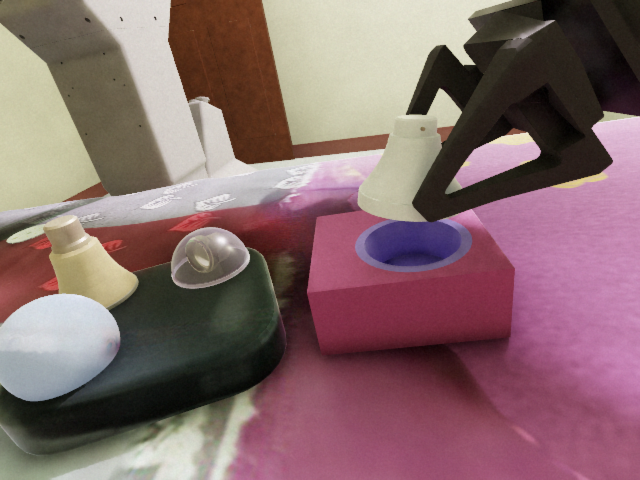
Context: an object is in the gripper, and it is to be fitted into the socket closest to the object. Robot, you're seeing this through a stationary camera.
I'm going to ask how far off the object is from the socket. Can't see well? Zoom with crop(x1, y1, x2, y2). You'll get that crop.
crop(280, 60, 560, 340)
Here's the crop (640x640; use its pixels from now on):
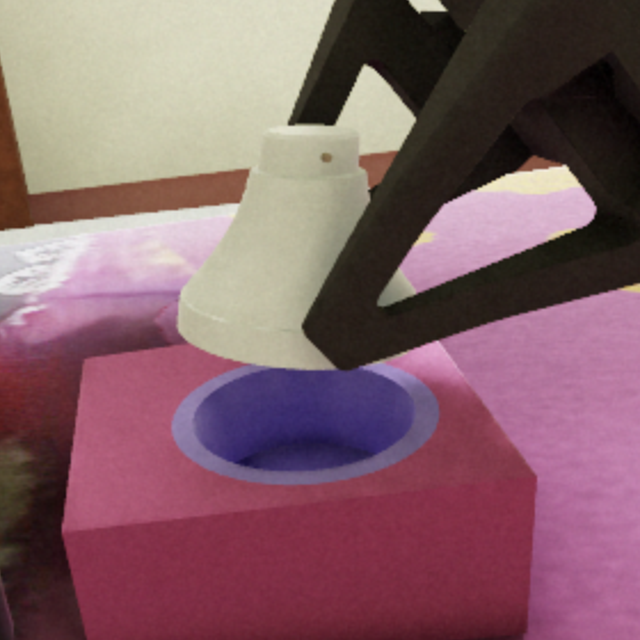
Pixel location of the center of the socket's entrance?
[300, 412]
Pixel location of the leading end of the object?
[295, 327]
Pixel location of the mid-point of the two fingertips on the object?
[280, 305]
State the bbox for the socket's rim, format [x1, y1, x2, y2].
[193, 364, 415, 471]
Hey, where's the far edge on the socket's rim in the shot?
[296, 364]
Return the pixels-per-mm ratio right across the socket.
3.7
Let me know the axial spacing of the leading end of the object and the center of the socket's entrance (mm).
31.0 mm
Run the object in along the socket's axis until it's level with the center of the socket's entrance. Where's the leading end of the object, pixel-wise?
[303, 433]
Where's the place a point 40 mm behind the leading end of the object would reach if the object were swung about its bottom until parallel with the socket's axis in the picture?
[283, 168]
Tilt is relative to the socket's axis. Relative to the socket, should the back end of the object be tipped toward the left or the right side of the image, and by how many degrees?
Toward the left side, 8 degrees
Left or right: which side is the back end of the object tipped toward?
Right
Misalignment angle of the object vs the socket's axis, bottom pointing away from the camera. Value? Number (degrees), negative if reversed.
-5
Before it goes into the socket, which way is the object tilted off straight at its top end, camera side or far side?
Far side
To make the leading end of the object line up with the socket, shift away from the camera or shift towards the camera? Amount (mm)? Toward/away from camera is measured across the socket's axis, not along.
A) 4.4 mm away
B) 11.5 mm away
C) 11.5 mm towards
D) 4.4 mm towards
B
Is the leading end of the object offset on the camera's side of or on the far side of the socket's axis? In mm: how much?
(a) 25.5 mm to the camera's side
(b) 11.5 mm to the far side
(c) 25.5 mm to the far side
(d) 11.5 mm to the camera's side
d
